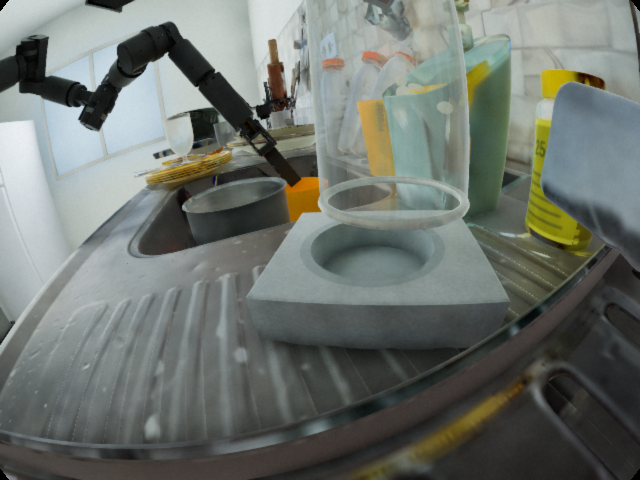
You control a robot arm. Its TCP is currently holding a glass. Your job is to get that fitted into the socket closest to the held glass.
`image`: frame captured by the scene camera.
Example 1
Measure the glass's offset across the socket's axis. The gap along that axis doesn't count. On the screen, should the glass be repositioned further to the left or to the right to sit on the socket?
It should be repositioned further to the left.
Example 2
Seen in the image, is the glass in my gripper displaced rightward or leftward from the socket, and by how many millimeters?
Rightward, 10.3 mm
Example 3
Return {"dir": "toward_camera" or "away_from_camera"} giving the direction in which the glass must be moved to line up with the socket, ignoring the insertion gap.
{"dir": "away_from_camera"}
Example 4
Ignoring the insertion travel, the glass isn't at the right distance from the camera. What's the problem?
It's too close to the camera.
